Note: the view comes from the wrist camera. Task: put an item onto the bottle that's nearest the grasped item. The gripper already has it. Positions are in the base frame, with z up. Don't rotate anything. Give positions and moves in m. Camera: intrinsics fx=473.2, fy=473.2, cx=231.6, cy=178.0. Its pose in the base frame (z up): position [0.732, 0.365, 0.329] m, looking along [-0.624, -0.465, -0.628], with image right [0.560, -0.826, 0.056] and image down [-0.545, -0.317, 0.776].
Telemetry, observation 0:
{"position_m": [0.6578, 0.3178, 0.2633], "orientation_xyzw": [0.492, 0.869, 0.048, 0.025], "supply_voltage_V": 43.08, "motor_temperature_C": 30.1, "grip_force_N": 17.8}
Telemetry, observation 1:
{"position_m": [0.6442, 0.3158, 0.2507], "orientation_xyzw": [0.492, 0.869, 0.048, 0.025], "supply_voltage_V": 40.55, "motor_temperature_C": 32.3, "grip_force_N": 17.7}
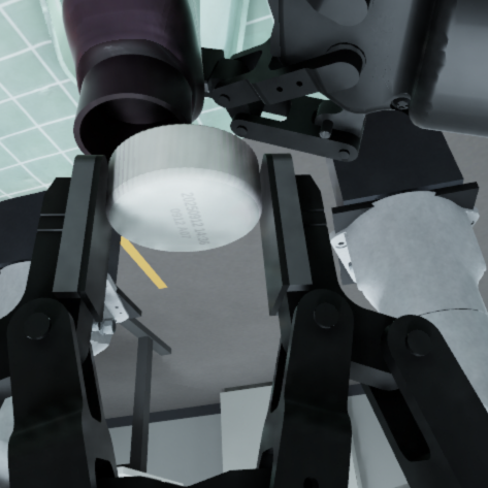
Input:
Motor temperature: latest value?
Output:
32.3 C
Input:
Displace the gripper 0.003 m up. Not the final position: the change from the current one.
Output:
[0.0000, 0.0000, 0.0030]
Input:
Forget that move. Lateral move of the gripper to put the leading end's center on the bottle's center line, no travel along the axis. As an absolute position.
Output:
[0.6349, 0.3283, 0.2507]
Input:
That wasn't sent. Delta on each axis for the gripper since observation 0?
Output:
[-0.0136, -0.0020, -0.0126]
